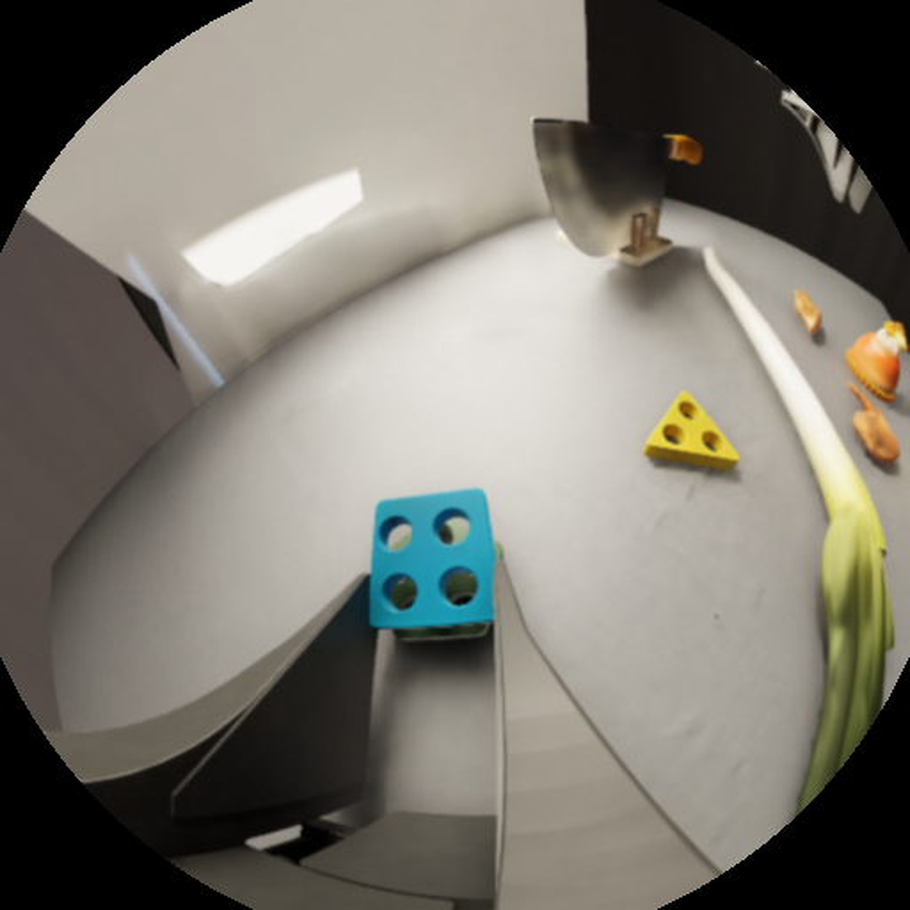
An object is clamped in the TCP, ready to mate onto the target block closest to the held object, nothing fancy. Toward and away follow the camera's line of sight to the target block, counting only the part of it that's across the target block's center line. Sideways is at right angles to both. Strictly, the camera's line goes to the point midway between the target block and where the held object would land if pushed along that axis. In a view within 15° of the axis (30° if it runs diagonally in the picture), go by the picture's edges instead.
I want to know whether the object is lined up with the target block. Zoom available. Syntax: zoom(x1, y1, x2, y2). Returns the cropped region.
zoom(310, 450, 590, 730)
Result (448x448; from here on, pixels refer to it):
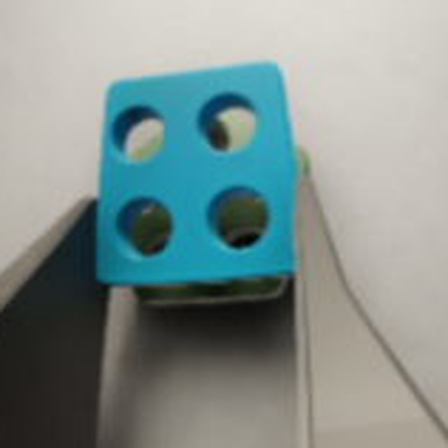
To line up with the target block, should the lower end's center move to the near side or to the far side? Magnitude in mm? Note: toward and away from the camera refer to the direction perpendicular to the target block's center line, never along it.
0.5 mm to the near side
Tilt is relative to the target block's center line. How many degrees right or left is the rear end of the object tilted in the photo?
7° left.
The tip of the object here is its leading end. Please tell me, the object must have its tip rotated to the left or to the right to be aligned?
To the left.
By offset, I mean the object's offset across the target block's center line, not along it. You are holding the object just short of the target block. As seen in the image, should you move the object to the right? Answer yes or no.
No
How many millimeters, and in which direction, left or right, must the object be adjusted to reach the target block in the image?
2.3 mm, left
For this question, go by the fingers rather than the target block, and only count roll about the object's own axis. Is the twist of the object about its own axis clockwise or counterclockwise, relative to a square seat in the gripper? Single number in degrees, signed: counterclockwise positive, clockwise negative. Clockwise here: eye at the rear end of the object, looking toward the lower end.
0
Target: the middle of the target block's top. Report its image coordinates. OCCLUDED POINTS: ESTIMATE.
(203, 202)
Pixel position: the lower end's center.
(200, 179)
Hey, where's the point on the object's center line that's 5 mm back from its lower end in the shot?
(194, 174)
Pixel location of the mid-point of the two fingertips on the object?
(191, 197)
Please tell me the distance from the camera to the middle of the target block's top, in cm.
12.9 cm
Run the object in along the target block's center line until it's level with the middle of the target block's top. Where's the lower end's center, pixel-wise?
(210, 195)
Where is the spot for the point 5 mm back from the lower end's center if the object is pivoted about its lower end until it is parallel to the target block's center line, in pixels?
(195, 171)
